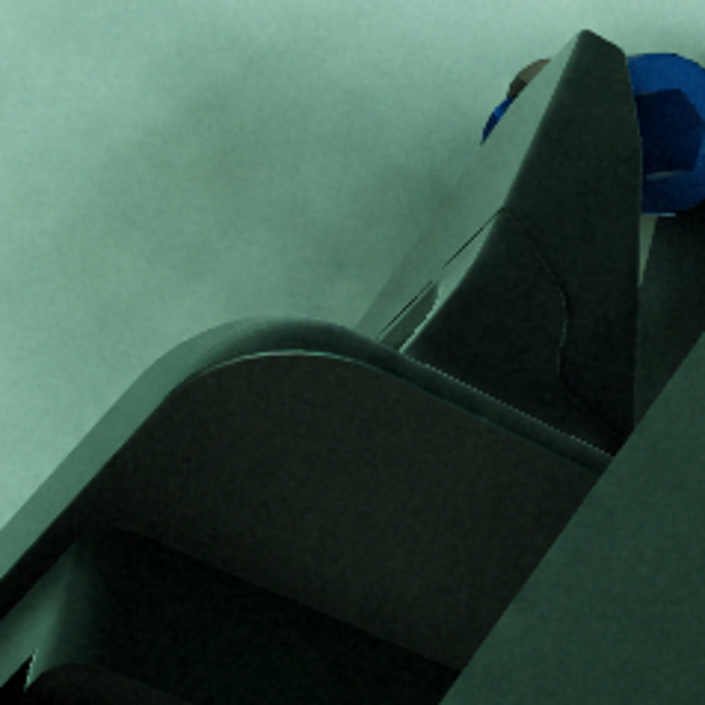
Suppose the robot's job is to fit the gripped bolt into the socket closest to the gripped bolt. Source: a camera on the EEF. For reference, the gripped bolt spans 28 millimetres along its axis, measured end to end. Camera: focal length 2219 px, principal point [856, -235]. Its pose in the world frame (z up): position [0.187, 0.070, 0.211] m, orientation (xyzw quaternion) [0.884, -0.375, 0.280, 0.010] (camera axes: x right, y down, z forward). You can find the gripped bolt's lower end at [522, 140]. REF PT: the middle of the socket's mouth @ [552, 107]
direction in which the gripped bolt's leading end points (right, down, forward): [-0.52, 0.16, 0.84]
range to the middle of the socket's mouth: 21.0 cm
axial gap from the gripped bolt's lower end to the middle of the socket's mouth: 5.1 mm
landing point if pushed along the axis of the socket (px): [501, 142]
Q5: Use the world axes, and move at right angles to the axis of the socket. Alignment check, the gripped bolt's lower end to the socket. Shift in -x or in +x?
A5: +x
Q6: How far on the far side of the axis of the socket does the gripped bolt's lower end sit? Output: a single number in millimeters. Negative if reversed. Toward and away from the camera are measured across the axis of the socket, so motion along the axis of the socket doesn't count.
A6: -5.4
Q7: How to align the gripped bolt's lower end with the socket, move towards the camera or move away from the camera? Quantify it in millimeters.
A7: 5.4 mm away
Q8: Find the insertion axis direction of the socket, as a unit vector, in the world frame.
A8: [0.00, 0.00, -1.00]
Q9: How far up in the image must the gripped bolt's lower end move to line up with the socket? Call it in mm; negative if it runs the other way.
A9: 2.5
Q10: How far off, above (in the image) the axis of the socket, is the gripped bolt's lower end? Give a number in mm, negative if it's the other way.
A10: -2.5
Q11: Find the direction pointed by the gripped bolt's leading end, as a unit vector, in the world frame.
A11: [0.01, 0.04, -1.00]
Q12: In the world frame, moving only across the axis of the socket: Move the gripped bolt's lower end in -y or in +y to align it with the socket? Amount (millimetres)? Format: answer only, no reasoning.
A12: 1.6 mm -y
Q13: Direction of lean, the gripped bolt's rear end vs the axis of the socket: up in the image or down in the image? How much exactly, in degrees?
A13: 2 degrees down
